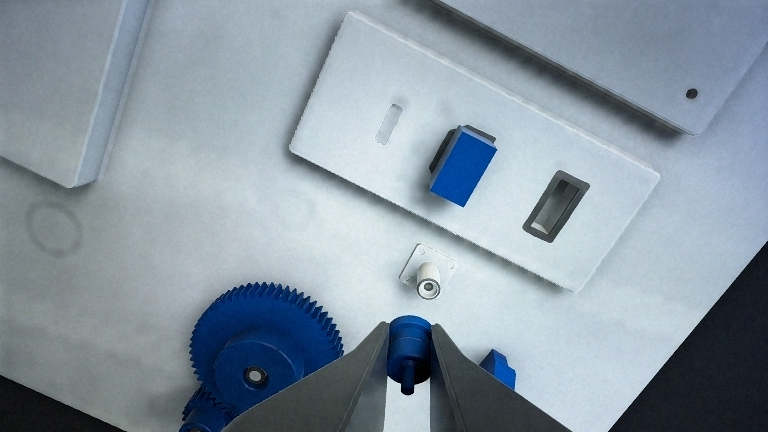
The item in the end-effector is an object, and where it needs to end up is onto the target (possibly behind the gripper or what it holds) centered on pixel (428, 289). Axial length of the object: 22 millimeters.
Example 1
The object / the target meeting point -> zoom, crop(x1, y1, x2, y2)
crop(350, 240, 520, 410)
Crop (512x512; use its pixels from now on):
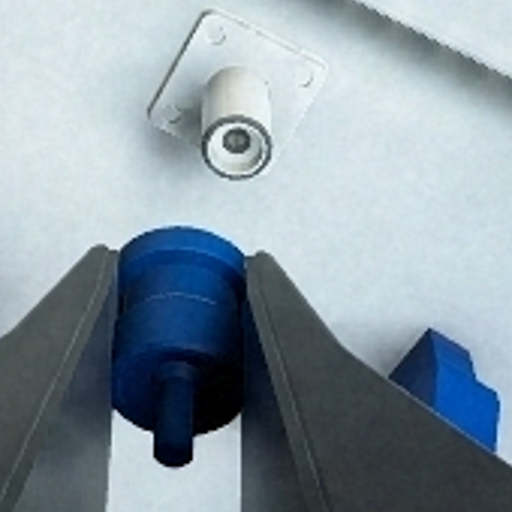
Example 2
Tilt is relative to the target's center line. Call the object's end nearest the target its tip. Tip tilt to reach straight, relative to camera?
15° away from the camera.
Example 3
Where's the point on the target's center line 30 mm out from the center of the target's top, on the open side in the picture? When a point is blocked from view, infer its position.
(238, 287)
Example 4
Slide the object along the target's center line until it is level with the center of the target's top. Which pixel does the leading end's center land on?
(188, 167)
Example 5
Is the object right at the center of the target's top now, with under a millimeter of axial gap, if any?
no
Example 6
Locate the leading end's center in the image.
(181, 275)
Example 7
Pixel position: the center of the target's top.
(236, 149)
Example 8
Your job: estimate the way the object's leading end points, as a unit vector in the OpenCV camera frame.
[0.08, -0.54, 0.84]
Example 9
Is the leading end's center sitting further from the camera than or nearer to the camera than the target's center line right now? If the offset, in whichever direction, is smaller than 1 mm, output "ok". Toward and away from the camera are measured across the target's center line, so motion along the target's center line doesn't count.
further
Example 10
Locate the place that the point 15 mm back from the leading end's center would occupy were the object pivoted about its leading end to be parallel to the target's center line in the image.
(176, 361)
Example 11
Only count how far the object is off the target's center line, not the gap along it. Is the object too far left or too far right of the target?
left
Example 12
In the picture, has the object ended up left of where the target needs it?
Yes
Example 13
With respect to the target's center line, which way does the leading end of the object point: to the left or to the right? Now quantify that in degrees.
0°
